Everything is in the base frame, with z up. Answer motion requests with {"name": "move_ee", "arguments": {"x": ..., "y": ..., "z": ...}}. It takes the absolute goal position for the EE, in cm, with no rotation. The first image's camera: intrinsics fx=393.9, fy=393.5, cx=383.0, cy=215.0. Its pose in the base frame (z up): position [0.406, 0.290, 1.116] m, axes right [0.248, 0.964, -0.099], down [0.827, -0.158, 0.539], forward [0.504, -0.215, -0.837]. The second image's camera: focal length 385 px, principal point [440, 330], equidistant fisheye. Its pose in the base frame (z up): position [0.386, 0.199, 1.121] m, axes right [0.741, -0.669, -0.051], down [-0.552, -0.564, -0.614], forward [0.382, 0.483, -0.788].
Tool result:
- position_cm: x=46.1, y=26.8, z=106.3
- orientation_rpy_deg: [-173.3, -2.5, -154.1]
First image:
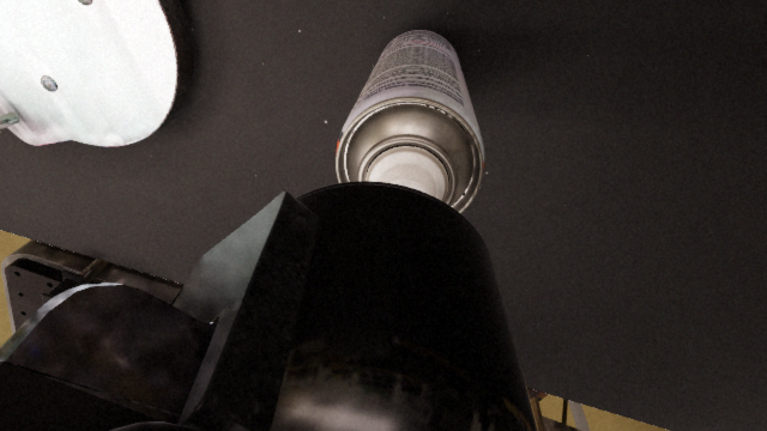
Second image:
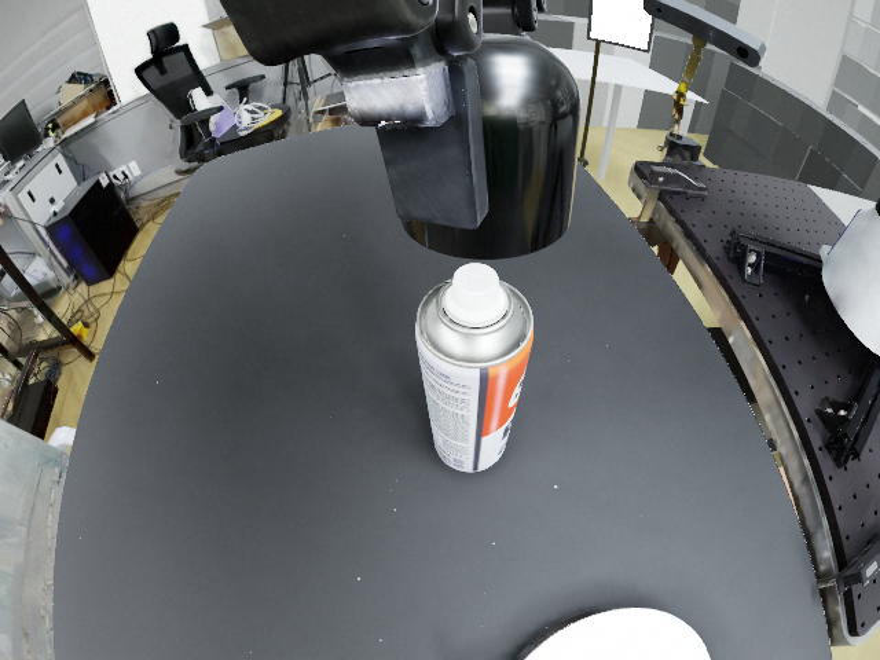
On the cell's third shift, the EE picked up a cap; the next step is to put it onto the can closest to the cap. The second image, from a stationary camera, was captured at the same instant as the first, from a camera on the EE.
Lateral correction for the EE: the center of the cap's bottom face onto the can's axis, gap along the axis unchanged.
{"name": "move_ee", "arguments": {"x": 46.3, "y": 27.3, "z": 106.3}}
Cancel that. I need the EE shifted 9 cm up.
{"name": "move_ee", "arguments": {"x": 46.1, "y": 26.8, "z": 115.3}}
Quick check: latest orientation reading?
[-173.3, -2.5, -154.1]
